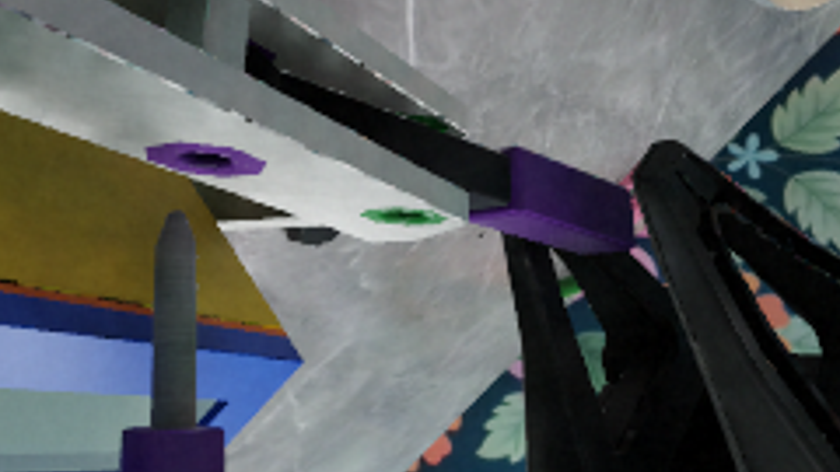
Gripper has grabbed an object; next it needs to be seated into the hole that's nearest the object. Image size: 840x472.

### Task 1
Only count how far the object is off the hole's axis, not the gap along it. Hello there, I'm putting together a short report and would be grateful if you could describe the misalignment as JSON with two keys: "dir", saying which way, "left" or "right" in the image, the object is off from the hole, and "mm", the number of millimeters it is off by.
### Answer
{"dir": "left", "mm": 3.1}
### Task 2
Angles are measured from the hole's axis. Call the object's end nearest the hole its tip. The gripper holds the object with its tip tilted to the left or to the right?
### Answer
The tip is tilted to the left.
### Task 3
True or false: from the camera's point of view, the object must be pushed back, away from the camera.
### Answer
False
